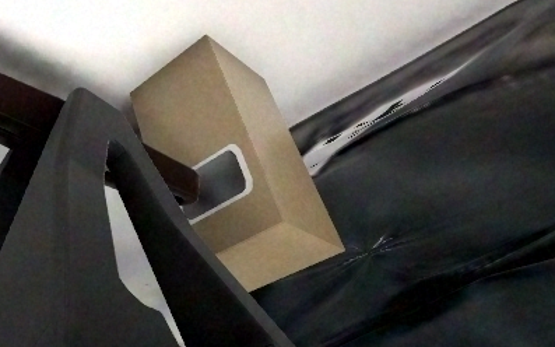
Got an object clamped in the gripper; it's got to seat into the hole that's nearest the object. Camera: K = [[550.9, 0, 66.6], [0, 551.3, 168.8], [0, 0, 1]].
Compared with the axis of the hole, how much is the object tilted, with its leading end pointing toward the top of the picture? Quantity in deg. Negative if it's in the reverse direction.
-1

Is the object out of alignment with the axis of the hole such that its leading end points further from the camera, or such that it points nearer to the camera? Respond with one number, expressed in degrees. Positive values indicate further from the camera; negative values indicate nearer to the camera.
-1

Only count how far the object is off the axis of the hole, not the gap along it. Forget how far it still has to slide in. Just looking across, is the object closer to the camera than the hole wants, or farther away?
closer

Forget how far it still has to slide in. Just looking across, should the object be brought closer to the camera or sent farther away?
farther away

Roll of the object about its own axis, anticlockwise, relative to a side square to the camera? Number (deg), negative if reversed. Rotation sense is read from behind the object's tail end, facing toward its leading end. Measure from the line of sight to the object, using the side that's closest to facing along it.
25

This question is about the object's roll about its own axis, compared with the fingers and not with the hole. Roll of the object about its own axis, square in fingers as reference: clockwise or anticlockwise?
clockwise

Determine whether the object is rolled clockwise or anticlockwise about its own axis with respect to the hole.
clockwise

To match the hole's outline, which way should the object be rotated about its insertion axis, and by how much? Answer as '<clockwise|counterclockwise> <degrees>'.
counterclockwise 24

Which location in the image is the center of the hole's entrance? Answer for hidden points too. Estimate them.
(209, 185)

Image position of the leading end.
(186, 193)

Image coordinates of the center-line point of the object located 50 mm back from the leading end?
(54, 133)

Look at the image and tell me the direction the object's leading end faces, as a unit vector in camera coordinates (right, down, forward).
[0.73, 0.30, 0.62]

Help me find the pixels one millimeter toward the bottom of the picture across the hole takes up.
3.4

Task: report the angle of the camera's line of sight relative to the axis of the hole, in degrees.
37°

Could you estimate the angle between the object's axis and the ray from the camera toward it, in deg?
40°

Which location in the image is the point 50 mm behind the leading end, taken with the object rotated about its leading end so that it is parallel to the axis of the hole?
(55, 136)

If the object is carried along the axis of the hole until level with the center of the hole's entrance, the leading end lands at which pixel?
(211, 204)
